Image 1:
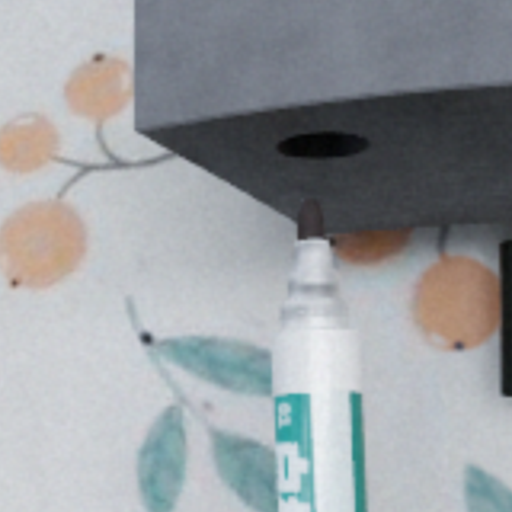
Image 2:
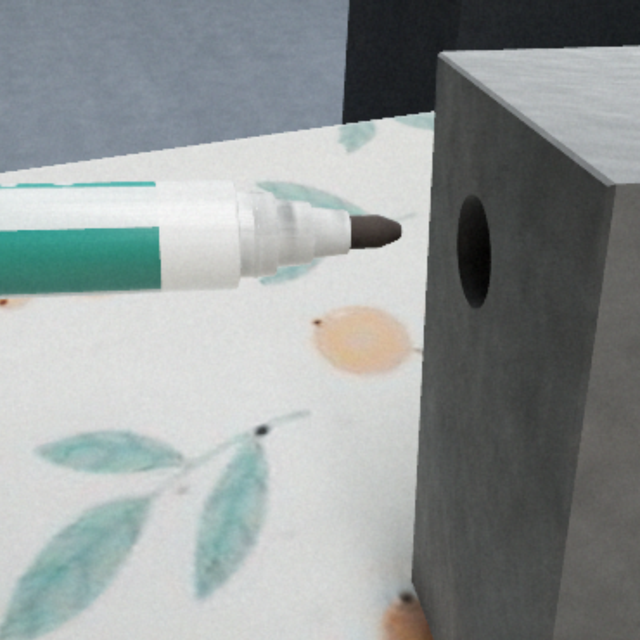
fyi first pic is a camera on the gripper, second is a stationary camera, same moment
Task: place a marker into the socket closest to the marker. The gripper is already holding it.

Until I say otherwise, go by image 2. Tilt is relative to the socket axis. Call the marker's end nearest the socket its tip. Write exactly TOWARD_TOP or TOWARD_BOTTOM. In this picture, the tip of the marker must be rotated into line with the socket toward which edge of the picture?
TOWARD_TOP

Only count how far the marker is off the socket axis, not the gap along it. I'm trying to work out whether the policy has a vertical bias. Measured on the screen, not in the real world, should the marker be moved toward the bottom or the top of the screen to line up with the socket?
Bottom

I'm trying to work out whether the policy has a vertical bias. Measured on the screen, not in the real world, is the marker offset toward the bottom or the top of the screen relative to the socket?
Top

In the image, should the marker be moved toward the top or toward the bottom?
Bottom
